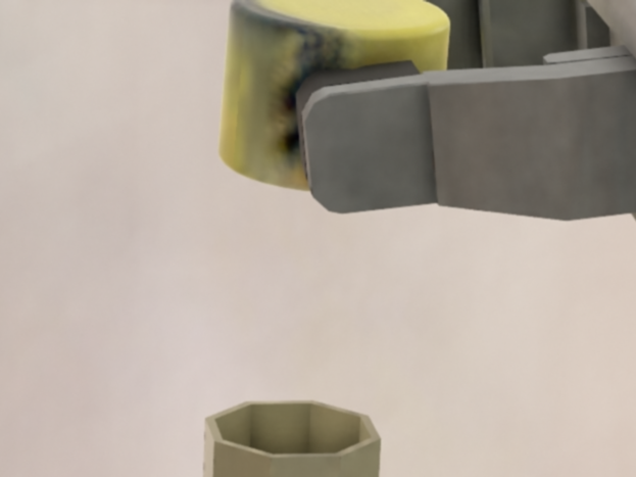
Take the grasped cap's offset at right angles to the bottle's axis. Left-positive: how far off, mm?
-3.8 mm
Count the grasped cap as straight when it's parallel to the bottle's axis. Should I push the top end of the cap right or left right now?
Left
